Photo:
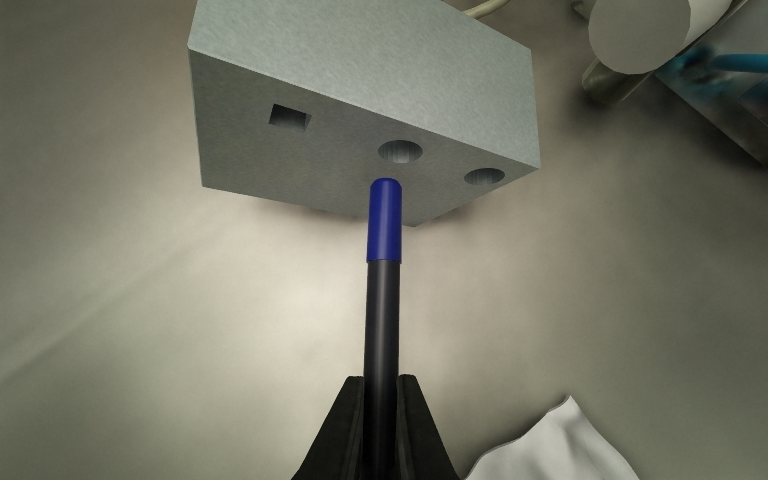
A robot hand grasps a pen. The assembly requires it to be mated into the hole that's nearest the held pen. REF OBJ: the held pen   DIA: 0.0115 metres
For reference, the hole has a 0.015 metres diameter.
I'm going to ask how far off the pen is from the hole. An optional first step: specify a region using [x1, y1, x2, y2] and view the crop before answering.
[270, 70, 470, 270]
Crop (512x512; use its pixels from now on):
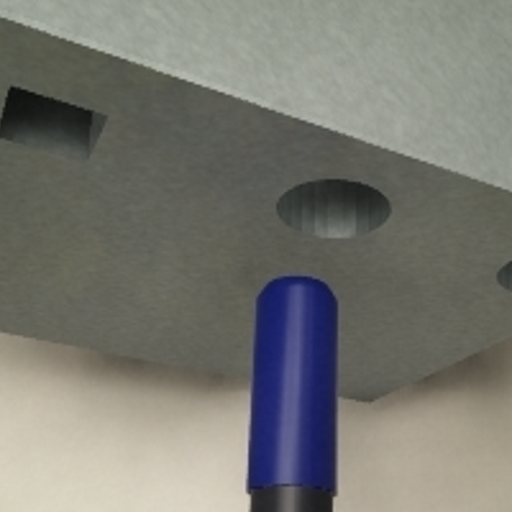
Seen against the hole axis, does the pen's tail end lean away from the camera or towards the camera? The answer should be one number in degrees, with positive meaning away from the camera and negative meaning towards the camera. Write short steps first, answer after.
If it were straight, the pen would be seen about 66° from end-on
It's seen about 66° from end-on
Its tail end leans 66 - 66 = 0°
Answer: 0
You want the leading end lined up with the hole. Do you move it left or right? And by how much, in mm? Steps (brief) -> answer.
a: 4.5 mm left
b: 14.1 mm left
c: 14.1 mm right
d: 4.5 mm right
Leading end at (297, 290), hole at (333, 210)
Gap along the axis ≈ 9.2 mm
Pushed straight in, it lands at (299, 228)
Its miss has a component of 33.0 px left
Scale that way ≈ 7.4 px/mm
Offset = 33.0 / 7.4 = 4.5 mm
Answer: d
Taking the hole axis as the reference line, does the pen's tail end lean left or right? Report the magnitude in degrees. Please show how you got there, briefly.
Leading end at (297, 290)
20 mm back along its center line: (293, 433)
If it were straight, that would be at (291, 432)
The difference has a component of 2.4 px right
At about 7.73 px/mm, that's 2.4 / 7.73 = 0.3 mm
Its tail end leans asin(0.3 / 20) = 1° that way, so its leading end points left
Answer: Right, 1°
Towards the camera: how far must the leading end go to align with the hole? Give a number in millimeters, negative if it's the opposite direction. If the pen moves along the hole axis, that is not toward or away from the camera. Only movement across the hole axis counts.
5.2
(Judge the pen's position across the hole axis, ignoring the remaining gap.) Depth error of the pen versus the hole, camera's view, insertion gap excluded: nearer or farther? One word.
farther
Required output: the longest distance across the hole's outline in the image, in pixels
115 px
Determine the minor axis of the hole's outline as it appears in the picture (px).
59 px
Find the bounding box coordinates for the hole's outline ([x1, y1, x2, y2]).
[276, 179, 391, 238]
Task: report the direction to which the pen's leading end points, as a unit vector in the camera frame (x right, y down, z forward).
[0.03, -0.97, 0.26]
